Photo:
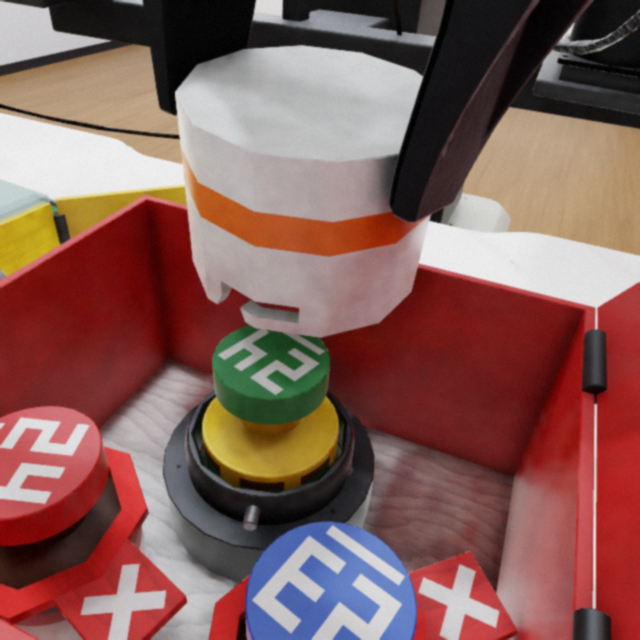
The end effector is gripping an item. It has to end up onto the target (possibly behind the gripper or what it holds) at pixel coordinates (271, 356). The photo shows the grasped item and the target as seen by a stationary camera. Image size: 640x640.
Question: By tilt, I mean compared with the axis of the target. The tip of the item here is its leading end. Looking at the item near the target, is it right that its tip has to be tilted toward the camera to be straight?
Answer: Yes
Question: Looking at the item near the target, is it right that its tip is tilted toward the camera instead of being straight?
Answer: No
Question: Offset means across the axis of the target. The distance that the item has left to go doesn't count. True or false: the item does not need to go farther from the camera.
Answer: True
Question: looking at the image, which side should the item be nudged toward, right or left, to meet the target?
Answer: left
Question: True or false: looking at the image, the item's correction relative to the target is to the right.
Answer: False
